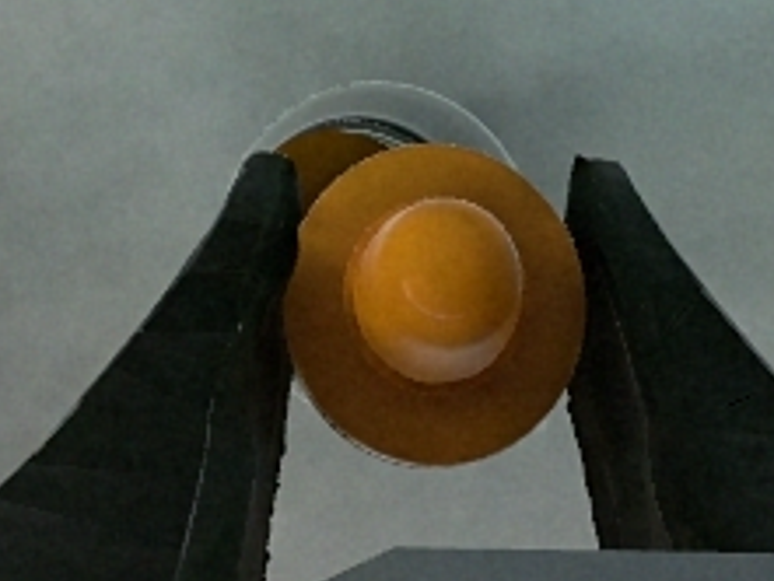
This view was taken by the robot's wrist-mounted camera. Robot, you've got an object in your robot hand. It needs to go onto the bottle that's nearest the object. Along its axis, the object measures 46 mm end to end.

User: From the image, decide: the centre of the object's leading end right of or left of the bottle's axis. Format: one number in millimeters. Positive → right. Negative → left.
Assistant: 11.8

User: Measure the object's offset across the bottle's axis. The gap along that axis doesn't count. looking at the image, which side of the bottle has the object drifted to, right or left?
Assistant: right

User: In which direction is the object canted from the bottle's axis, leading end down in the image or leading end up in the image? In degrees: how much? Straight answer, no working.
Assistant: Down, 6°

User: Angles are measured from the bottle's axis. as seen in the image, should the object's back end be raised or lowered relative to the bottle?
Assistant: it should be lowered.

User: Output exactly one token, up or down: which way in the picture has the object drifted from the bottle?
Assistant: down

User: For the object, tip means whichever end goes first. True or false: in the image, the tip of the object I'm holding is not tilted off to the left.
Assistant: False
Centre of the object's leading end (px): [427, 309]
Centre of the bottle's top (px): [331, 237]
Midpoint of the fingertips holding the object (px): [428, 219]
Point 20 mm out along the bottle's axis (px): [310, 234]
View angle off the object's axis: 4°

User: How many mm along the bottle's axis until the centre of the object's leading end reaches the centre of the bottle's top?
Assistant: Hard to tell from nearly end-on: probably 0 to 13 mm. A look from the side would settle it.
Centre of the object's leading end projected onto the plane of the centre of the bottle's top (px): [429, 306]
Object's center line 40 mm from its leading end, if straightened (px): [408, 329]
